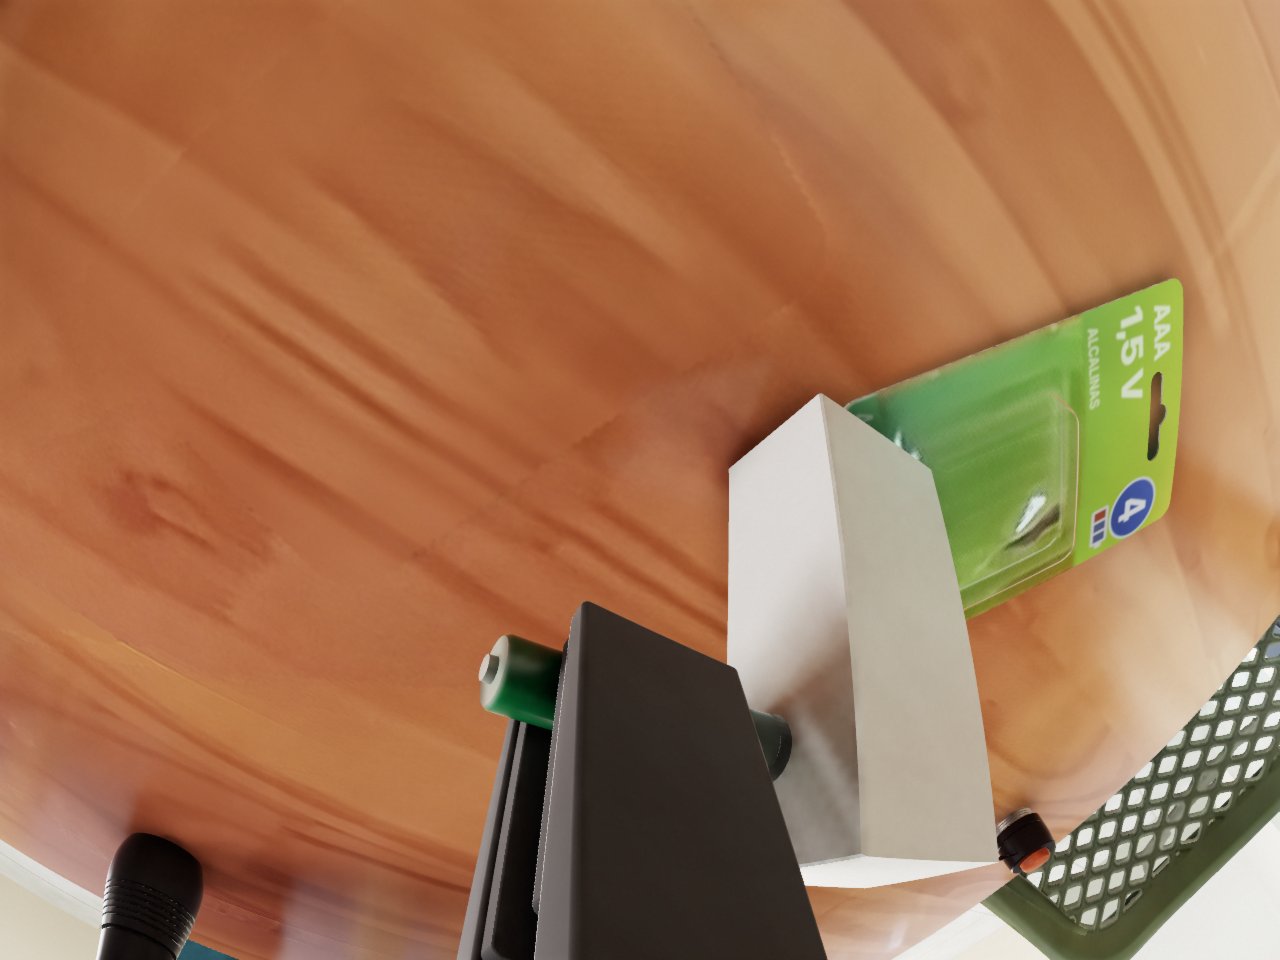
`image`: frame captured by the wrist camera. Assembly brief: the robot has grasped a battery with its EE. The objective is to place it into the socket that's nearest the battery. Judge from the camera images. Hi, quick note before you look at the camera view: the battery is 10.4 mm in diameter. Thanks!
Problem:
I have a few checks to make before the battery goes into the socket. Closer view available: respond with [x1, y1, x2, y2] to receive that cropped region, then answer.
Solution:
[680, 680, 820, 820]
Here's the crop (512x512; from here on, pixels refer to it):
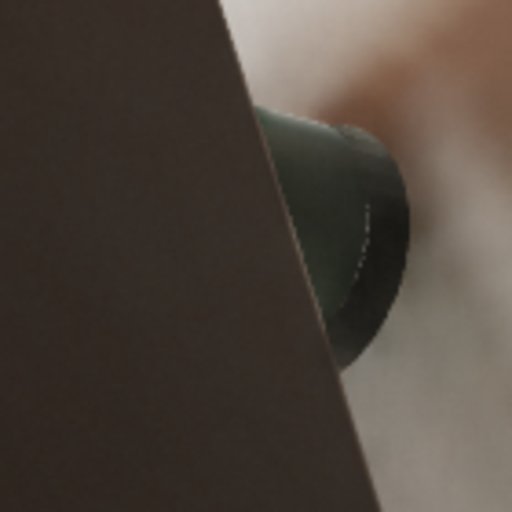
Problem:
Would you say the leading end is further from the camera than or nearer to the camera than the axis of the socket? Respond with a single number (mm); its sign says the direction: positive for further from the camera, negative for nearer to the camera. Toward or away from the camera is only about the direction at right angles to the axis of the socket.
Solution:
0.8
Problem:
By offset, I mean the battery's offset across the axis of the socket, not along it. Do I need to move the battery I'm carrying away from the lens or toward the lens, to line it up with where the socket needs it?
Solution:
I need to move it toward the lens.
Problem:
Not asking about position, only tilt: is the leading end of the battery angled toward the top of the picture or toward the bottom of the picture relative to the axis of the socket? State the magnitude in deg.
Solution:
1° up
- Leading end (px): [293, 241]
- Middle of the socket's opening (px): [312, 256]
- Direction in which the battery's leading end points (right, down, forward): [0.85, 0.39, 0.35]
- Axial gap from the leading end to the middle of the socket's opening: 0.6 mm
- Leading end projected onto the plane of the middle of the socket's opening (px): [303, 244]
